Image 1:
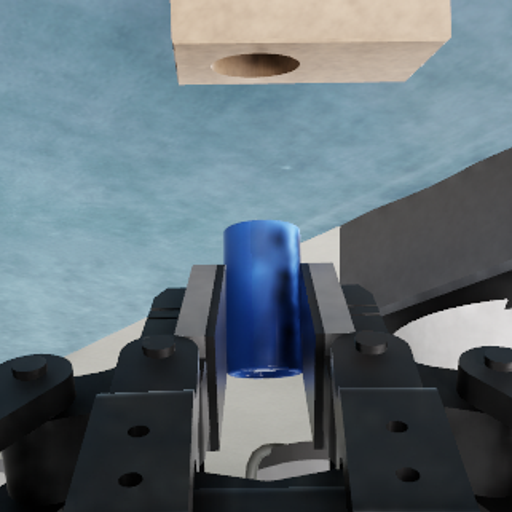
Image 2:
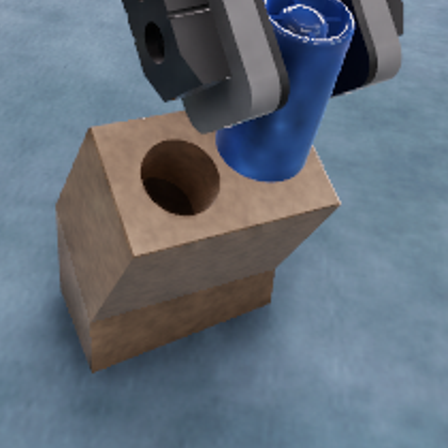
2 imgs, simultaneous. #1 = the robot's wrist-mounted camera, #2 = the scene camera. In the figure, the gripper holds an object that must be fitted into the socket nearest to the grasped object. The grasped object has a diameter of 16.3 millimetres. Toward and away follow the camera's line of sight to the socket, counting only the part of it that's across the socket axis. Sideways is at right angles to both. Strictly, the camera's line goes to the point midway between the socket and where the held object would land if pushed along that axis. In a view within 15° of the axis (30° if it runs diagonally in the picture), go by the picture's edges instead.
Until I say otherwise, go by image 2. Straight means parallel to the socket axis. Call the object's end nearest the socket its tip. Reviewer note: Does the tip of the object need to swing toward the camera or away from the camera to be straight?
The tip needs to swing 8° away from the camera.
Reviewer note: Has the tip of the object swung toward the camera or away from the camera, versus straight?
The tip has swung 8° toward the camera.
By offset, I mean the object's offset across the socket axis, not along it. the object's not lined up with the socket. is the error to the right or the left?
to the right
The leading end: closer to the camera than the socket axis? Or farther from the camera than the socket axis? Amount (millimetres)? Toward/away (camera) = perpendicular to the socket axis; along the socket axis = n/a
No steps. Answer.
closer, 5.7 mm
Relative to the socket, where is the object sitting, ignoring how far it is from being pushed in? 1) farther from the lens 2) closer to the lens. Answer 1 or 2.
2
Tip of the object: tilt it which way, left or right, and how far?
13° to the left
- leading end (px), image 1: (261, 231)
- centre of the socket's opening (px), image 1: (255, 66)
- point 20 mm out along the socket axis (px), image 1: (258, 168)
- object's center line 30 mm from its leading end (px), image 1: (265, 373)
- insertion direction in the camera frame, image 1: [-0.03, -1.00, -0.02]
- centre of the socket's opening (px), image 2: (180, 176)
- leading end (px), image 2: (260, 147)
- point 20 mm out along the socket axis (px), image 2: (211, 129)
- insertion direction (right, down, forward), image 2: [-0.30, 0.59, 0.75]
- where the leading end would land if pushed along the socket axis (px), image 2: (203, 222)
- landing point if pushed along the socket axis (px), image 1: (256, 79)
